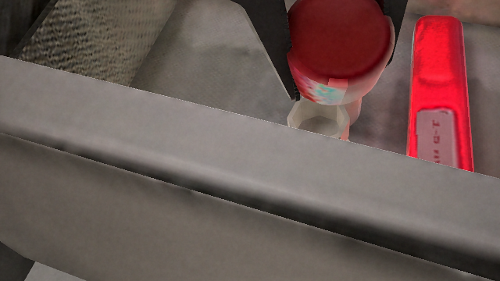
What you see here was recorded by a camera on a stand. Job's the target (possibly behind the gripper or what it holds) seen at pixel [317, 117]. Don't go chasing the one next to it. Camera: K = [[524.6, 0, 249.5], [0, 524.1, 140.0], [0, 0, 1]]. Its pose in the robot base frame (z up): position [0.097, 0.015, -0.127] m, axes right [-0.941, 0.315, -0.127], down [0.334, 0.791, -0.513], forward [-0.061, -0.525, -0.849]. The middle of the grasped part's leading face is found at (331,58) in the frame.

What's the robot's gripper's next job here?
Swing the grasped part's rear end 6° left and 15° farther from the camera, pivoting on its lower end. Shift the grasped part 3.6 mm left and 6.5 mm farther from the camera. Then guide it straight on.
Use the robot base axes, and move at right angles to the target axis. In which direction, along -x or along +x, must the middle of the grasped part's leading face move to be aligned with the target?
+x
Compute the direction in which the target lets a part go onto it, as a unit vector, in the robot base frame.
[0.00, 0.00, -1.00]
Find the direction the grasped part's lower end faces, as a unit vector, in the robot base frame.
[0.00, -0.28, -0.96]
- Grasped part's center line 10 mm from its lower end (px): (336,38)
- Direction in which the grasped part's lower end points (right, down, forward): [0.03, 0.27, 0.96]
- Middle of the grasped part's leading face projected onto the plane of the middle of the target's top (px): (330,137)
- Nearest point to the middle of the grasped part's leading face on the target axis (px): (315,37)
